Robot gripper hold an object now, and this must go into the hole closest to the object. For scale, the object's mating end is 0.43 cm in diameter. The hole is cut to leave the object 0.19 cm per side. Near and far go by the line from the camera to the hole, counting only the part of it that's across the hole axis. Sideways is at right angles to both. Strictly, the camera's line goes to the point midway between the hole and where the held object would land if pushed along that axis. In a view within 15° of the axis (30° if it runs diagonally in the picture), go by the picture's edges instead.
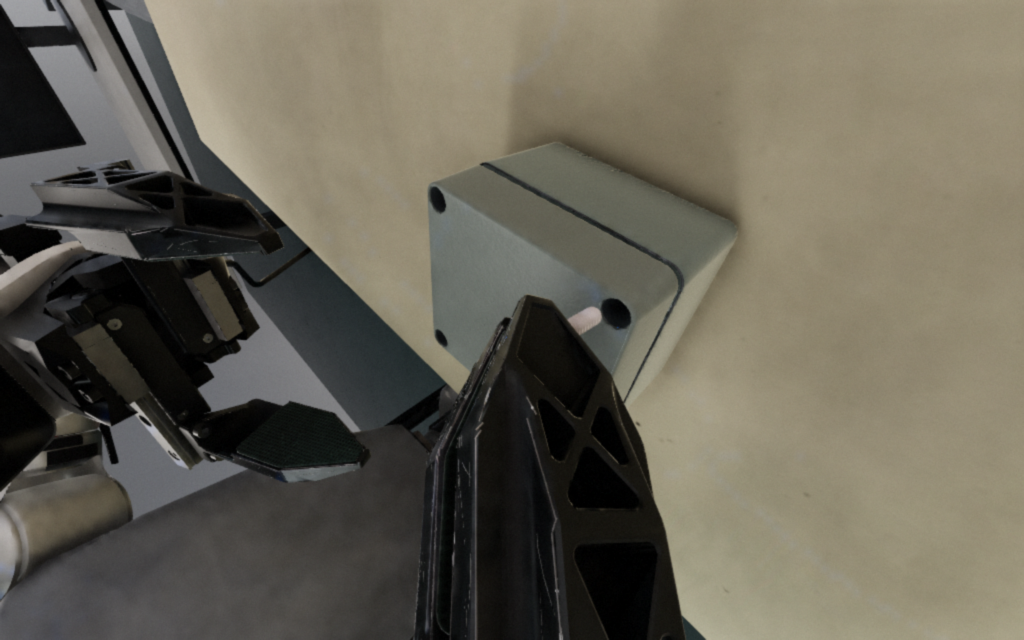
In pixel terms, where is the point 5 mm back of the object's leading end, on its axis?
[580, 322]

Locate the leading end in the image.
[595, 314]

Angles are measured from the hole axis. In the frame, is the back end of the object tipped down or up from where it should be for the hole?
up

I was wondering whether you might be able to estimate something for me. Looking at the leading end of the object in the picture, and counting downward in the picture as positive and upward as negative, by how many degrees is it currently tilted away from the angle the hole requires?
+5°

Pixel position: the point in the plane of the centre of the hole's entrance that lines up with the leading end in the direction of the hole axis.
[618, 296]

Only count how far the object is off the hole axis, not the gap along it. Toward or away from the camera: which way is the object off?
Toward the camera

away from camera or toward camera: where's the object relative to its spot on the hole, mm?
toward camera, 4.5 mm

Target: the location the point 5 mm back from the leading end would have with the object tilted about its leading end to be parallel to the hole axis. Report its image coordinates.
[582, 324]

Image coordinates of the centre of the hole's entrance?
[614, 314]

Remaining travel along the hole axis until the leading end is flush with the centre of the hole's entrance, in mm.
9.2 mm
